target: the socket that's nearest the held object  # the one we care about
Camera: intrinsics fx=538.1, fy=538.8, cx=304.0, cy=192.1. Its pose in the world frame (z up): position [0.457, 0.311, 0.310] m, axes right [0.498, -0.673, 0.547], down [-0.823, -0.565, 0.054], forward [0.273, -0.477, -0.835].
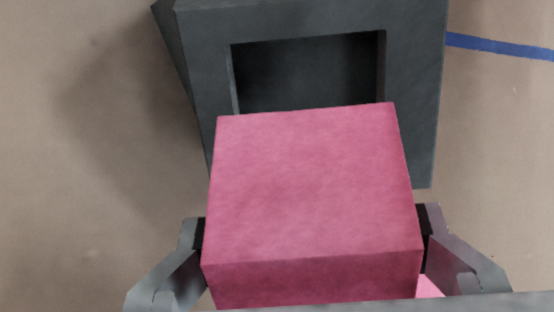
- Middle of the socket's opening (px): (309, 110)
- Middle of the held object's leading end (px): (308, 168)
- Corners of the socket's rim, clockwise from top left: (221, 43), (386, 29), (383, 166), (244, 178)
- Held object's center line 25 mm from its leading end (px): (312, 223)
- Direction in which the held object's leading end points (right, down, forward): [-0.04, -0.76, 0.65]
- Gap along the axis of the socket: 35 mm
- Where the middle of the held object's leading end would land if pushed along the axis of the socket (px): (303, 121)
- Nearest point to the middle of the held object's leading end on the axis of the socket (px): (314, 156)
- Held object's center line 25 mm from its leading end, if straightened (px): (312, 212)

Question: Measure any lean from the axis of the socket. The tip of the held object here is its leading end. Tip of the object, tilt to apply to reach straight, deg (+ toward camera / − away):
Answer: -12.1°

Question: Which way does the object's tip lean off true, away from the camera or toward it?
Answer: Toward

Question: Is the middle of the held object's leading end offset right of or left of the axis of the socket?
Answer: Left

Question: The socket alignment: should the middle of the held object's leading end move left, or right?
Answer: Right

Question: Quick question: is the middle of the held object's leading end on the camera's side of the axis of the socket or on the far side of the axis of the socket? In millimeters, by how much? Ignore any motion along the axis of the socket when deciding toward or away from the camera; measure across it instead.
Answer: 5 mm to the far side

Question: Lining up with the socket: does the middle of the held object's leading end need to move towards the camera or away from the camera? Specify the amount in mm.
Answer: 5 mm towards

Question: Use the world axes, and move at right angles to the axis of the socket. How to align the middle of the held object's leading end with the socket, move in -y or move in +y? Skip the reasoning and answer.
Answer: +y

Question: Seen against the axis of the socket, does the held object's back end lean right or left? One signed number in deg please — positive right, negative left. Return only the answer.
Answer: -1.7

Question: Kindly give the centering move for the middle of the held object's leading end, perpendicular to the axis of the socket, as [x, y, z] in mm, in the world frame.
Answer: [3.8, 2.3, 3.6]

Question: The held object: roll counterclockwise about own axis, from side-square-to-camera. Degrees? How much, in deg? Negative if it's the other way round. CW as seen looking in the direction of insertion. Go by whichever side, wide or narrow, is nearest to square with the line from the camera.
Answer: 0.7

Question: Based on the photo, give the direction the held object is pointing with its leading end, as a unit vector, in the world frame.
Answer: [0.78, 0.15, -0.61]

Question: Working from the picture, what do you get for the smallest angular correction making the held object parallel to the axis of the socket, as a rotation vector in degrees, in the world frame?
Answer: [-6, 9, -6]
